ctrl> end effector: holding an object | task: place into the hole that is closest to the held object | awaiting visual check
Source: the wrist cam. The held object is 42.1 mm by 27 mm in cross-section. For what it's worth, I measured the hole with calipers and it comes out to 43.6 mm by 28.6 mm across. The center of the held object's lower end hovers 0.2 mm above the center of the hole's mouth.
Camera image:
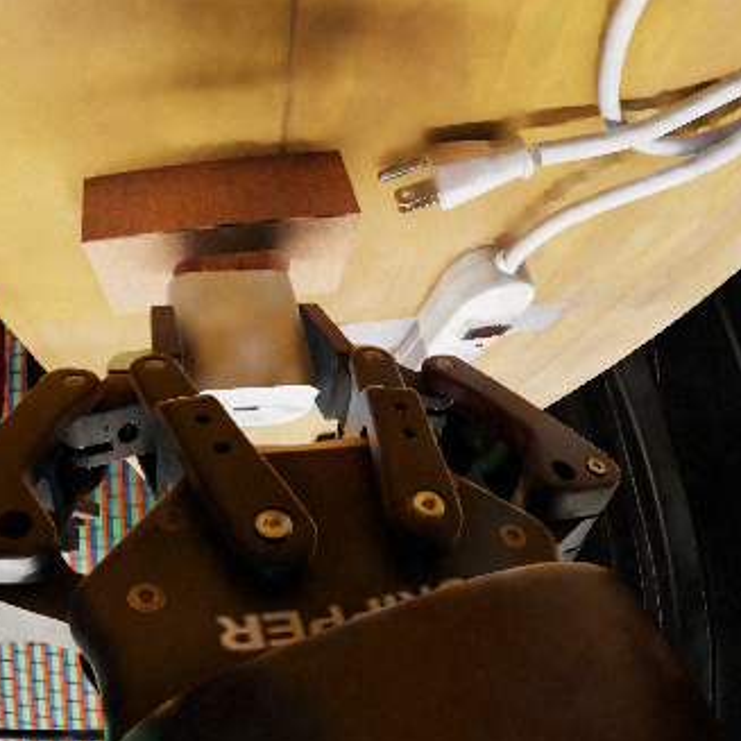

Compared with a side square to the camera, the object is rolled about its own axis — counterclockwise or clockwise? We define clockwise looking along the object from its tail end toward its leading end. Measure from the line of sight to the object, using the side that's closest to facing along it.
Clockwise
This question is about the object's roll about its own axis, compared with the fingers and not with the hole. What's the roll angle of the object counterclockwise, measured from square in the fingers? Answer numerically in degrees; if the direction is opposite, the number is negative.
0
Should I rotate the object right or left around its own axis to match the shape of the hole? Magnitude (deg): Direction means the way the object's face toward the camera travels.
9° left
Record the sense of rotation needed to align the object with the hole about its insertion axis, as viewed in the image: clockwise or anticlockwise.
anticlockwise
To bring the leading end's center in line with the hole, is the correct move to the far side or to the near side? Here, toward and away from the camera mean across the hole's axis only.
Far side
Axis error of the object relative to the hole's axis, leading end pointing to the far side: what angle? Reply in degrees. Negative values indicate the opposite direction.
7
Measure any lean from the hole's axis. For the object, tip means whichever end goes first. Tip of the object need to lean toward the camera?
Yes
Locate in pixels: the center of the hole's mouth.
[231, 275]
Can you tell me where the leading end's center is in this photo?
[221, 260]
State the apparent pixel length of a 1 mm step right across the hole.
2.7
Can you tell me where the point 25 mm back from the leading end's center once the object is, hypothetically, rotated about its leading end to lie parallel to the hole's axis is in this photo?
[230, 322]
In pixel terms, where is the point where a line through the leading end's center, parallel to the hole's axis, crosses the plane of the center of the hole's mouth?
[221, 259]
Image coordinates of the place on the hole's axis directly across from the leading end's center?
[232, 275]
